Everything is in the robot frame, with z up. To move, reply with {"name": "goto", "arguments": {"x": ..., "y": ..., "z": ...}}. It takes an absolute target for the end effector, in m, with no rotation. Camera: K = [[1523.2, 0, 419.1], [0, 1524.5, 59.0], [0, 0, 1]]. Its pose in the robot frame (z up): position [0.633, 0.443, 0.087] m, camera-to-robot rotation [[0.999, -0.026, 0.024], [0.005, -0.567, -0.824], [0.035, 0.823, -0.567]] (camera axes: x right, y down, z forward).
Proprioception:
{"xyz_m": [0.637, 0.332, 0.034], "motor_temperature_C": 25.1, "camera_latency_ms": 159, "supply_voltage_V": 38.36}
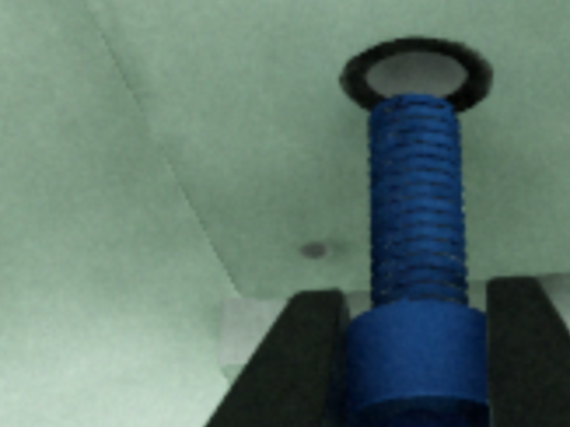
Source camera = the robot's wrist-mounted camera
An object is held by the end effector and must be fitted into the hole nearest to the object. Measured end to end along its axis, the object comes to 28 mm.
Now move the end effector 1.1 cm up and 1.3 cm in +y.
{"name": "goto", "arguments": {"x": 0.637, "y": 0.345, "z": 0.045}}
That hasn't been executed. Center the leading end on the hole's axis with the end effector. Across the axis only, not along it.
{"name": "goto", "arguments": {"x": 0.637, "y": 0.336, "z": 0.034}}
